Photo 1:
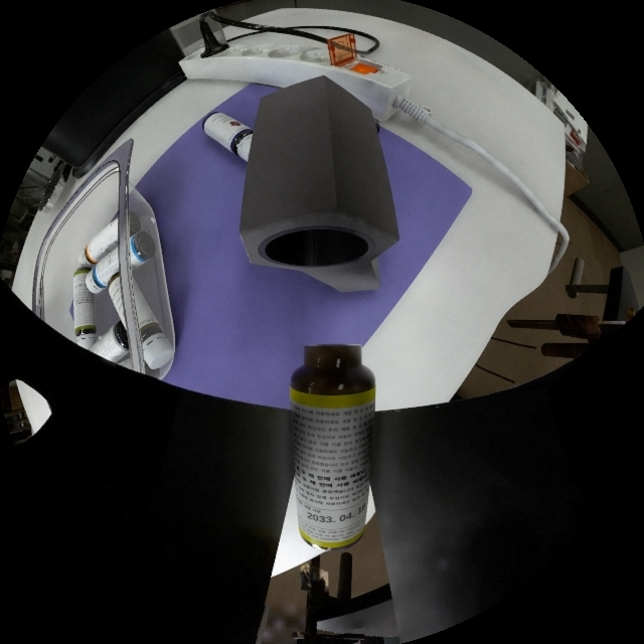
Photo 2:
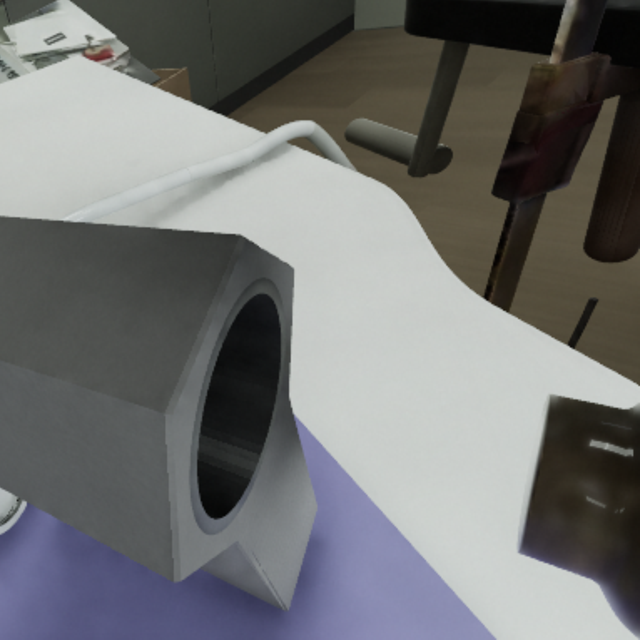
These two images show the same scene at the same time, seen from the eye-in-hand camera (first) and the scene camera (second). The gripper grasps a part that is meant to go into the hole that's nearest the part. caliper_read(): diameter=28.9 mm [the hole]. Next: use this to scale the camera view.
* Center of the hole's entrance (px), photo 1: (316, 251)
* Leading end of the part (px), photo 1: (332, 345)
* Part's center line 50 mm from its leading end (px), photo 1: (332, 493)
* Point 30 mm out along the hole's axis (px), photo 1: (321, 359)
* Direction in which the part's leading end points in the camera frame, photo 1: [-0.01, -1.00, 0.05]
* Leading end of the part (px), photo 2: (533, 472)
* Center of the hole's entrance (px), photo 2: (245, 405)
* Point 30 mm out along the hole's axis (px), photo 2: (592, 503)
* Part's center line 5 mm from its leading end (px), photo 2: (608, 493)
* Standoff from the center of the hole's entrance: 26 mm
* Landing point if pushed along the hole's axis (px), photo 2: (254, 396)
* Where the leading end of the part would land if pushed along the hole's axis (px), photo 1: (328, 252)

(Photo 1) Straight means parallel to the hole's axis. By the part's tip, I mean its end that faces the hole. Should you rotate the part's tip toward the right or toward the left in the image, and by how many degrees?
Toward the left, 2°

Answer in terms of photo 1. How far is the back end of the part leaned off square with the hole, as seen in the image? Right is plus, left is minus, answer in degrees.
-2°

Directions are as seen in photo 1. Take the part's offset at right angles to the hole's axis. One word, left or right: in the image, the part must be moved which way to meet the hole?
left

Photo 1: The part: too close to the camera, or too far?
Too far
